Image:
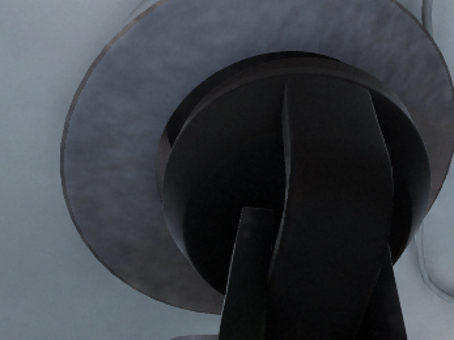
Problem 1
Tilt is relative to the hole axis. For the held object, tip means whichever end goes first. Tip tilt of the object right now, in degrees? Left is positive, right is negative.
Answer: -9°
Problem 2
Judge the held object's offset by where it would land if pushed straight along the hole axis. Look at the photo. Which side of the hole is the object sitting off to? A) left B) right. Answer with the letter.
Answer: B
